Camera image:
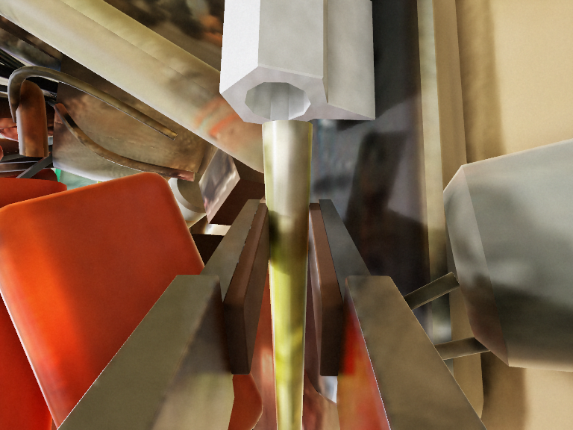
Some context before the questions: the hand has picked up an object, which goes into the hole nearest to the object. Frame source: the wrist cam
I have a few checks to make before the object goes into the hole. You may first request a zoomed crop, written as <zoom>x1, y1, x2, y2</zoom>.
<zoom>120, 30, 470, 380</zoom>
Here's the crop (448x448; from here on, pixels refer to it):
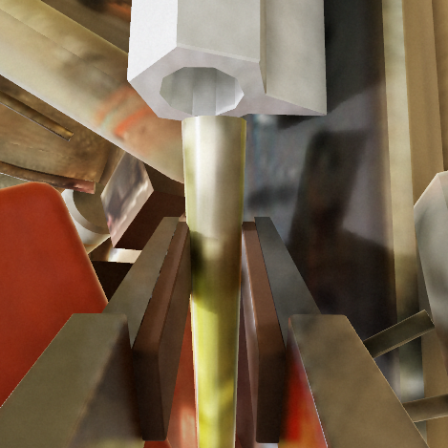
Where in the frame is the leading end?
(213,121)
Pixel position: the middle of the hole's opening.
(201,94)
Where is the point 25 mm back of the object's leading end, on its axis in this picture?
(214,232)
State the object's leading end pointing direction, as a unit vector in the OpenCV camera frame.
[-0.01, -0.99, -0.17]
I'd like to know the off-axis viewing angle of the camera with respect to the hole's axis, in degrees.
59
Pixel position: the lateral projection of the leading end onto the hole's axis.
(200,125)
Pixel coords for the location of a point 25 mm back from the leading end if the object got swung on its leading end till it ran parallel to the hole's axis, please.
(211,232)
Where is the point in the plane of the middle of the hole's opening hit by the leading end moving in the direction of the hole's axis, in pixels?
(214,88)
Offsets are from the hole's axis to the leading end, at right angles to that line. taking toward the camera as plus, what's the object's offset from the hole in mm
+2.4 mm
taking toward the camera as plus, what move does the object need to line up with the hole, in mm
-2.4 mm
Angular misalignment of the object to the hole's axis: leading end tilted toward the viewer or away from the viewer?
Toward
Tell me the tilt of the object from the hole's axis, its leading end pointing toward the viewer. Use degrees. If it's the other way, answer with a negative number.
18
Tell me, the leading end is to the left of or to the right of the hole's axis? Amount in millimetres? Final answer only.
2.9 mm right
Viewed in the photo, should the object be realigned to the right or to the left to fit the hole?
Left
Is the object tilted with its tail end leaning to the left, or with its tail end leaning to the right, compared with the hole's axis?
Right
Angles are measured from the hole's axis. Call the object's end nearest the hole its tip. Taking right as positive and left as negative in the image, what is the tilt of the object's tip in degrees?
-2°
